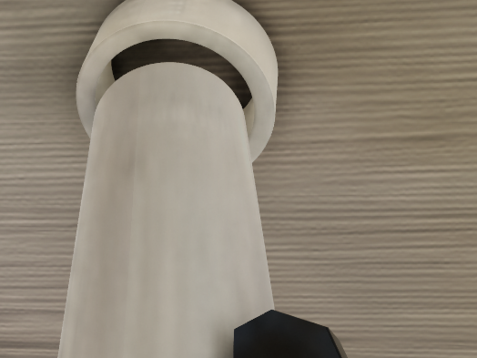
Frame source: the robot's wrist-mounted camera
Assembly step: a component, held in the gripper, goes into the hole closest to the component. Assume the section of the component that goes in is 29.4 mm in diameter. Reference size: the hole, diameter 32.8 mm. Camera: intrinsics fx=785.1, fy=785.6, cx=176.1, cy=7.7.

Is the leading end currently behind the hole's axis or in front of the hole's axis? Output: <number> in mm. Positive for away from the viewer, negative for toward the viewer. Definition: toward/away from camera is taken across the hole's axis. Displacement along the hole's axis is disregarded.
-2
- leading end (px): (169, 125)
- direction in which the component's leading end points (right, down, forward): [-0.01, -0.44, 0.90]
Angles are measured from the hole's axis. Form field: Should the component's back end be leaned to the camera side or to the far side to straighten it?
The back end should be leaned 4° to the far side.
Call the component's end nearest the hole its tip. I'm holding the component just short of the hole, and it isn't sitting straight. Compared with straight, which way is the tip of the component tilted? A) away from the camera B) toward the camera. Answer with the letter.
A
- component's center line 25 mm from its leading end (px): (169, 211)
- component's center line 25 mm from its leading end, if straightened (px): (145, 215)
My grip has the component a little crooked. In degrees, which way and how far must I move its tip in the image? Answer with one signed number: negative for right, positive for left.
-9°
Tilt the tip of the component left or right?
Right
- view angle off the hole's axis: 37 degrees
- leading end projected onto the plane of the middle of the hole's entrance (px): (175, 103)
